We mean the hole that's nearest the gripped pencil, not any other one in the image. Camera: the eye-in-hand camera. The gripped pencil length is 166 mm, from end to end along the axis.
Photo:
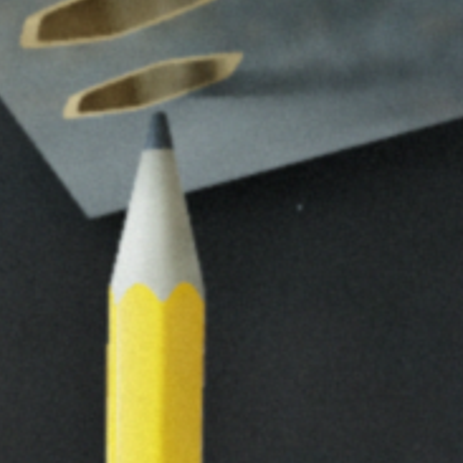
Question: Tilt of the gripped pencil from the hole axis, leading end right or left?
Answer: right
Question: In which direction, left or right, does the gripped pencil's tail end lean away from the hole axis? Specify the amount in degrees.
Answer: left, 12.6°
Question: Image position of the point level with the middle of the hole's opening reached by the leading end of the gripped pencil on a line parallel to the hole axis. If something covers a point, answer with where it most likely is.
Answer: (153, 85)
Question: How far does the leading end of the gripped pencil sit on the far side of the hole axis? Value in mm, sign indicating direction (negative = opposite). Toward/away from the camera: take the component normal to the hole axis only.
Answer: 0
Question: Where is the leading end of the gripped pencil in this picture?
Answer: (159, 112)
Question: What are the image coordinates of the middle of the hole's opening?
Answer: (150, 86)
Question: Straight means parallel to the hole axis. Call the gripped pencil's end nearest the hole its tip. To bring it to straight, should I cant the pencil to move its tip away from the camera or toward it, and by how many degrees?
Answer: Tip away from the camera, 3.0°
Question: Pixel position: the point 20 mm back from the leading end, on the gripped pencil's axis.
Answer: (154, 368)
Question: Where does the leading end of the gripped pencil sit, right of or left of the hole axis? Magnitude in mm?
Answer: 0 mm
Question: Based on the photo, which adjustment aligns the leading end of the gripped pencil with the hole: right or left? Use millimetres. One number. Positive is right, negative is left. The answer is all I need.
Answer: 0
